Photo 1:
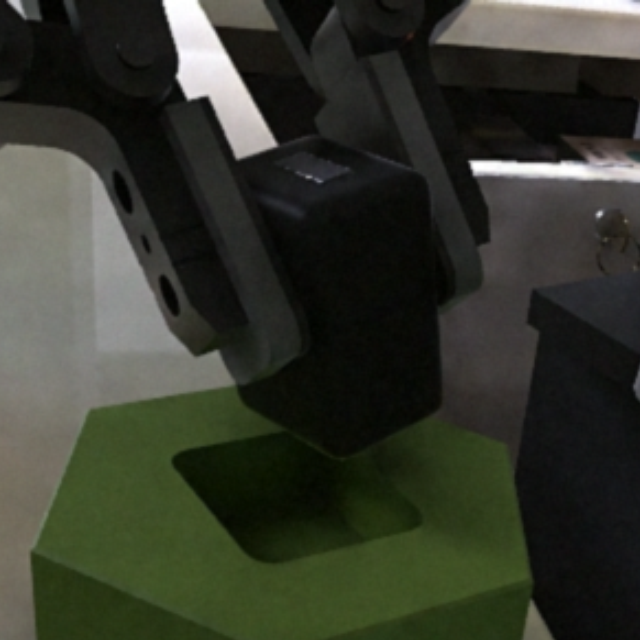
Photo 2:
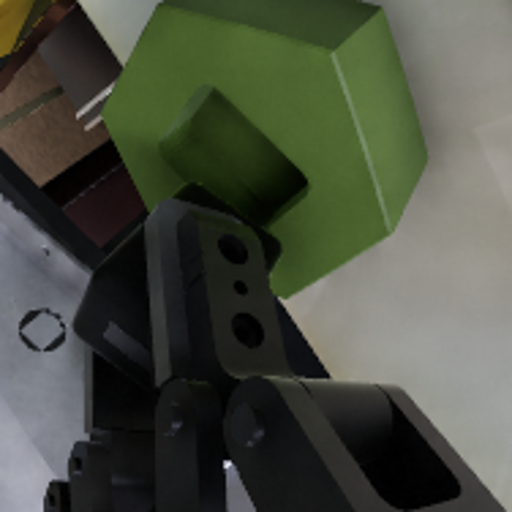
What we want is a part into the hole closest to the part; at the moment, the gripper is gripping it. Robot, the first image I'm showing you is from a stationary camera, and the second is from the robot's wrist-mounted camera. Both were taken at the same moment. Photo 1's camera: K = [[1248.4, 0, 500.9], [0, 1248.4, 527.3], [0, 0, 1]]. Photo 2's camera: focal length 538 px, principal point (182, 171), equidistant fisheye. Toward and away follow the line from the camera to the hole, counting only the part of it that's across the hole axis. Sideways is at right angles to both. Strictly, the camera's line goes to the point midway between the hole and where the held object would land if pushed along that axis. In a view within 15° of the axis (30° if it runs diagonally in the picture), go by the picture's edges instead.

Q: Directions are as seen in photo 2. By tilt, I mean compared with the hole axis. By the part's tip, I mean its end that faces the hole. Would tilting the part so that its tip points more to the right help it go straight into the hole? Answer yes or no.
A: yes
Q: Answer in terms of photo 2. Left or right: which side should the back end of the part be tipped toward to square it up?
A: Left
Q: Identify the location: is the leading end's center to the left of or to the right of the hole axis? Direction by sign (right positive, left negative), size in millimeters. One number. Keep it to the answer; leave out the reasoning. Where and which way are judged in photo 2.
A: 10.9
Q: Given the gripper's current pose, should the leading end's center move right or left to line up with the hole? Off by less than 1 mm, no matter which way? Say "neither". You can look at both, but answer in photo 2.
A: Left
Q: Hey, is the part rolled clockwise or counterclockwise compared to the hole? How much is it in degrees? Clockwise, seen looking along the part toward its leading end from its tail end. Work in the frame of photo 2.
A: 10 degrees counterclockwise
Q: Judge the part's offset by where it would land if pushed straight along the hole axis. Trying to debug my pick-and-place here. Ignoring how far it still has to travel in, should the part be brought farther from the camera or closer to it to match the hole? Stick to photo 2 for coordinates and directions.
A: Closer
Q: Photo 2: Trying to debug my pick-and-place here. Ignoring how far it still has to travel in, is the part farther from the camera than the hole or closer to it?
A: Farther
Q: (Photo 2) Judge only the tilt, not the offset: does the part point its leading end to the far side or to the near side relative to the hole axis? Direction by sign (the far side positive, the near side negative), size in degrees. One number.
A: 10
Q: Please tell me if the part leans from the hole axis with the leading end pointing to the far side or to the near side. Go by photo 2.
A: Far side
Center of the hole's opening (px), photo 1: (296, 488)
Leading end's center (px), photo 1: (342, 411)
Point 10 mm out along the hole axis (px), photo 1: (300, 433)
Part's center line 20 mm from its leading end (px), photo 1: (329, 302)
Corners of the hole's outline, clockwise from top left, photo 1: (162, 453), (327, 422), (434, 524), (258, 569)
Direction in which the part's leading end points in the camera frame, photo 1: [0.03, 0.80, 0.60]
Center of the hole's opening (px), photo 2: (228, 167)
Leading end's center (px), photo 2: (220, 238)
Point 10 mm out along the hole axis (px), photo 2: (204, 188)
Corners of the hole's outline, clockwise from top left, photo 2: (204, 76), (316, 187), (247, 244), (153, 150)
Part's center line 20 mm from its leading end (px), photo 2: (183, 284)
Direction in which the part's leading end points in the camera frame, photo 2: [0.46, -0.42, 0.78]
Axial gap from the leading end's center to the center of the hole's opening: 5.7 mm
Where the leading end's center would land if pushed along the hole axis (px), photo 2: (232, 225)
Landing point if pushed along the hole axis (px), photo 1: (340, 440)
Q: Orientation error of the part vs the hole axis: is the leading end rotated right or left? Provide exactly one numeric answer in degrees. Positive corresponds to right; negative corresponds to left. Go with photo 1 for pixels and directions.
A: 10
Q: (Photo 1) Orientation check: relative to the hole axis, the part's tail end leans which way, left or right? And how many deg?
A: 10 degrees left
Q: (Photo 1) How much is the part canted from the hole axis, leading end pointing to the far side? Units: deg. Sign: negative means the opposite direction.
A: 3
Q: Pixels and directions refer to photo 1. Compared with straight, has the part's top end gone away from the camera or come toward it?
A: Toward
